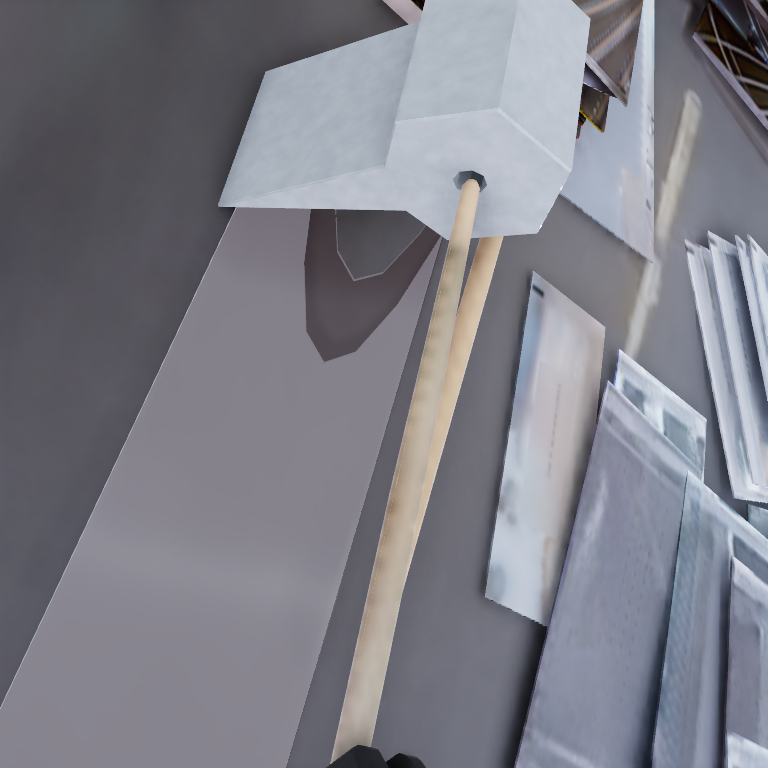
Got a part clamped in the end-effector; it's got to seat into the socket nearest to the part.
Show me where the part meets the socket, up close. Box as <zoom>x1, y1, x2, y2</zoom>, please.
<zoom>390, 130, 570, 310</zoom>
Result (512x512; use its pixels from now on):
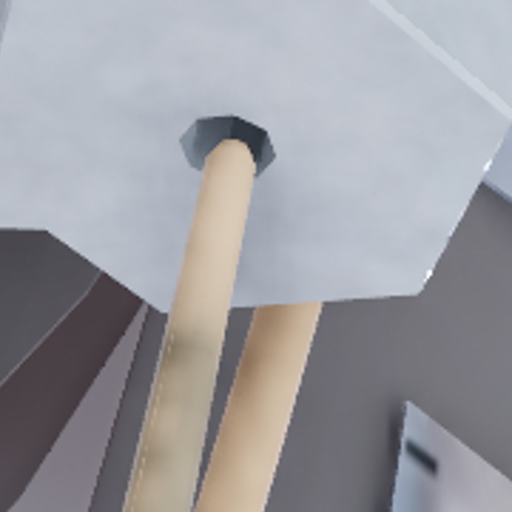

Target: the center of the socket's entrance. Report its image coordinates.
(227, 148)

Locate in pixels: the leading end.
(233, 148)

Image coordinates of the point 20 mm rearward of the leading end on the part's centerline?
(175, 421)

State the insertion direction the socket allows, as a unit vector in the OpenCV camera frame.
[0.19, -0.86, 0.47]

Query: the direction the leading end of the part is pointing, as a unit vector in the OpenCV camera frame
[0.21, -0.91, 0.35]

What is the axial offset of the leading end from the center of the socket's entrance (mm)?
2.0 mm

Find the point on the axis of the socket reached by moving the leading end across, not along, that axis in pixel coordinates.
(223, 171)

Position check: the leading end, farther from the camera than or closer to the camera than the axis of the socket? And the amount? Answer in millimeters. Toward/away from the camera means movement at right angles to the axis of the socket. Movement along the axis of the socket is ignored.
Closer, 2.4 mm

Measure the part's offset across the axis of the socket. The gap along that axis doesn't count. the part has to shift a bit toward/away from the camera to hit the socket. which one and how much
away, 2.4 mm

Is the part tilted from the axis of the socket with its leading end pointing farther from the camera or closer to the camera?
Closer

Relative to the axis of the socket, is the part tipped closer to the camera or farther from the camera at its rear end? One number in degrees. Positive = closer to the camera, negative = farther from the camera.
-8
